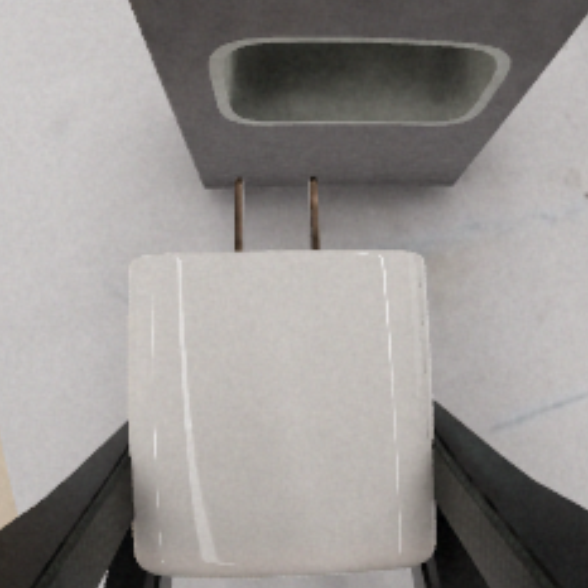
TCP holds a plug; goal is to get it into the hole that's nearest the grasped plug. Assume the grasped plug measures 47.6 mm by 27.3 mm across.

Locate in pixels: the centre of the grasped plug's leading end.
x=275, y=178
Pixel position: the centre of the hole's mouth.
x=358, y=86
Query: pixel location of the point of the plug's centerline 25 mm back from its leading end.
x=278, y=317
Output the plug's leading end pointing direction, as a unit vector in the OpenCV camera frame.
[-0.03, -0.98, 0.18]
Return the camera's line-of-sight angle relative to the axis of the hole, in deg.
60°
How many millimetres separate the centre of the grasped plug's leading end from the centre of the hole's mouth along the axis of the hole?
18 mm
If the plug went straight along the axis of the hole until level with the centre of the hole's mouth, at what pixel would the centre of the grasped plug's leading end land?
x=274, y=92
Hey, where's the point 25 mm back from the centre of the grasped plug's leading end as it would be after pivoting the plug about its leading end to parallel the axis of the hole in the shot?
x=278, y=317
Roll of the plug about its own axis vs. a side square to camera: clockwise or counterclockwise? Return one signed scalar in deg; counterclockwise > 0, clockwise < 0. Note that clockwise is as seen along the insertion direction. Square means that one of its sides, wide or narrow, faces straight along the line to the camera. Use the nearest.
-1
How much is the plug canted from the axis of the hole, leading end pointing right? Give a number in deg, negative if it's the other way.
0
